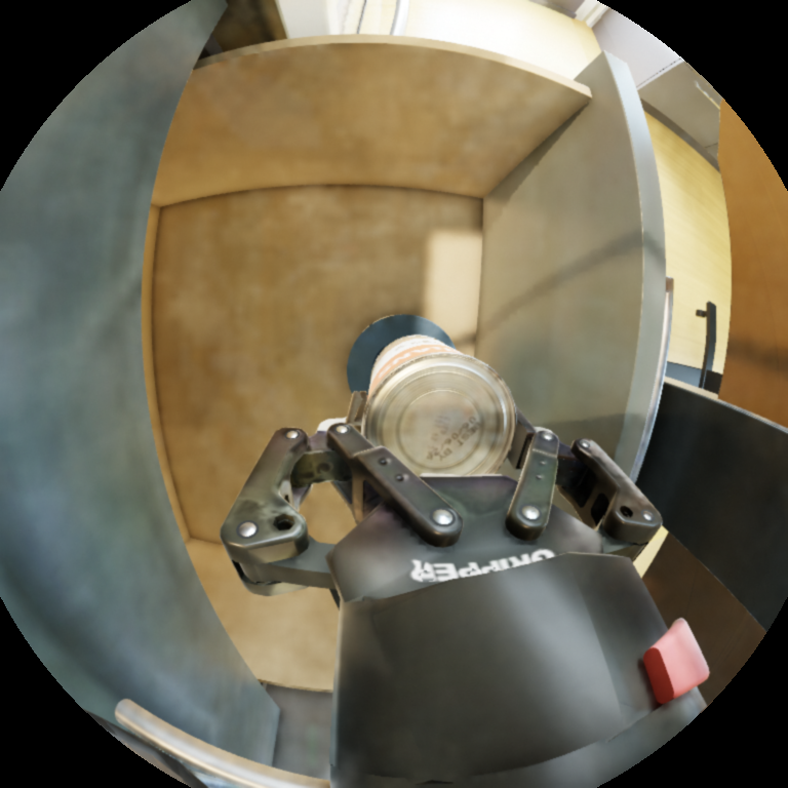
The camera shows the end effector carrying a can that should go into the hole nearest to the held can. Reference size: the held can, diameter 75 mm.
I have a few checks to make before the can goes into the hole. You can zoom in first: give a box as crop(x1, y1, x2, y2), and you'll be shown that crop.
crop(350, 280, 530, 460)
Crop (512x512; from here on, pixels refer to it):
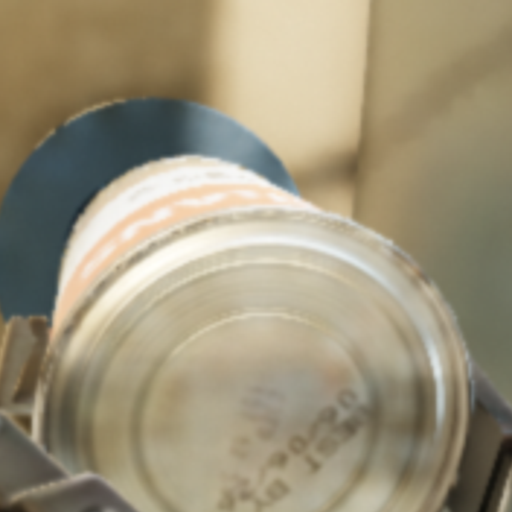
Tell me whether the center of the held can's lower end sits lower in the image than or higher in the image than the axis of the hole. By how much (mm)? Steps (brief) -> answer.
Leading end at (190, 288), hole at (154, 262)
Gap along the axis ≈ 106.9 mm
Pushed straight in, it lands at (155, 232)
Its miss has a component of 29.6 px toward the top of the picture
Scale that way ≈ 2.43 px/mm
Offset = 29.6 / 2.43 = 12.2 mm
Answer: higher, 12.2 mm
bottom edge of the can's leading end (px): (187, 411)
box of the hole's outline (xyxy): [61, 169, 244, 351]
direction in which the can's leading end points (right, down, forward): [-0.03, -0.26, 0.97]
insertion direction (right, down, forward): [-0.06, -0.25, 0.97]
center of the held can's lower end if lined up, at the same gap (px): (188, 329)
